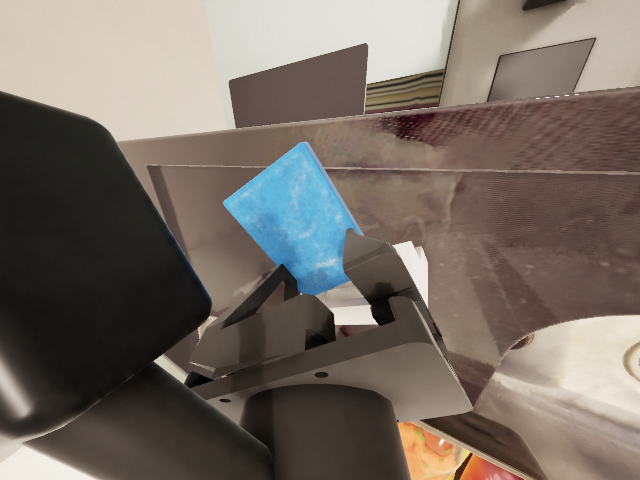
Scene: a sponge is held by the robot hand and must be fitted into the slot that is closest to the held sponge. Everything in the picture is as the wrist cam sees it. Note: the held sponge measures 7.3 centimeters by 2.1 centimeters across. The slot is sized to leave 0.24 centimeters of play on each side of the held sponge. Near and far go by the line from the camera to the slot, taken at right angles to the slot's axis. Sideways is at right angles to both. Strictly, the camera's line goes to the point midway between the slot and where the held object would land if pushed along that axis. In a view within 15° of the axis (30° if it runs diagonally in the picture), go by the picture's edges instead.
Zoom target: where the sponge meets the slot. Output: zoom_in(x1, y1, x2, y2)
zoom_in(230, 160, 440, 370)
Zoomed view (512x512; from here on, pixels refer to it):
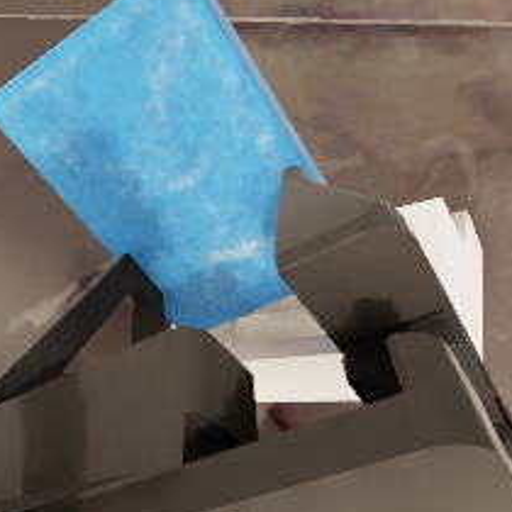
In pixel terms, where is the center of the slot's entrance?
(287, 310)
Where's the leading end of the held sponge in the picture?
(270, 287)
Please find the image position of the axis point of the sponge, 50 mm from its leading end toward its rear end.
(194, 184)
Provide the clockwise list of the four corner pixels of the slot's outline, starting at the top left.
(219, 297), (387, 268), (384, 328), (201, 347)
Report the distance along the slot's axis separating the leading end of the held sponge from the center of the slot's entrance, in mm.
15.7 mm
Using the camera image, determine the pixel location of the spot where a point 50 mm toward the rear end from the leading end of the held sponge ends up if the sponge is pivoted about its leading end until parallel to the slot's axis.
(192, 191)
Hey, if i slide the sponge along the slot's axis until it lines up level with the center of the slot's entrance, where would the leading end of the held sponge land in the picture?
(290, 313)
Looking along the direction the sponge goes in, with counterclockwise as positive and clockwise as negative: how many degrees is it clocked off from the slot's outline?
17.7°
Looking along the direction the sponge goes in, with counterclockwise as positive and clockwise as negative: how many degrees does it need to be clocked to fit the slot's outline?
-17.7°
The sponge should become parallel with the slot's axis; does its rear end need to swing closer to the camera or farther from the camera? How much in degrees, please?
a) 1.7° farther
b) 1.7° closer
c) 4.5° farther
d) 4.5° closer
d
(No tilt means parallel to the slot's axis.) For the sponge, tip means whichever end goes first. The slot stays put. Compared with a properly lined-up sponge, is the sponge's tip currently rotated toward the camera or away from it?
The tip is rotated 4.5° toward the camera.
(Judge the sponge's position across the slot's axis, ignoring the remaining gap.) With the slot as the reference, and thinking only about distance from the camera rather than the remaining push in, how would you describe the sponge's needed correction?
Further from the camera
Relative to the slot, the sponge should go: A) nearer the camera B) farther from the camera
B
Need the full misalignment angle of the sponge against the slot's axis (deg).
4.9°
